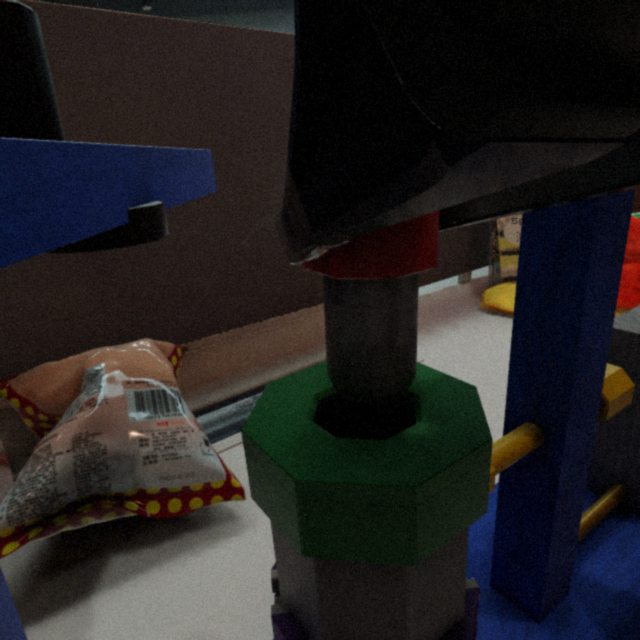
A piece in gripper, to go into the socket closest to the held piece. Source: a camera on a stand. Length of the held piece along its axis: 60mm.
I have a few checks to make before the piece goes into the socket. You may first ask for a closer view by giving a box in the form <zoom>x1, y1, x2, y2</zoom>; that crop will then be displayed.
<zoom>230, 180, 530, 480</zoom>
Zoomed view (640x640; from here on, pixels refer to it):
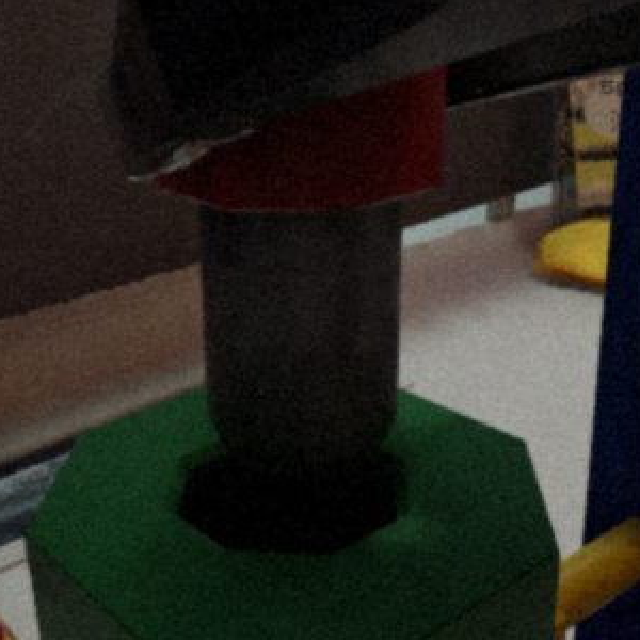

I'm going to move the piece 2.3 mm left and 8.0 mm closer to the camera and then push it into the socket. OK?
Yes. It's already straight, so go ahead.
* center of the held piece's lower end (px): (301, 440)
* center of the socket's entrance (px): (285, 485)
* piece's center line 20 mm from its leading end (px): (300, 300)
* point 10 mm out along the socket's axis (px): (283, 415)
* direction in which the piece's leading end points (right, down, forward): [0.05, 0.94, 0.35]
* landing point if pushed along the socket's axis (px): (302, 455)
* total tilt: 0.9°
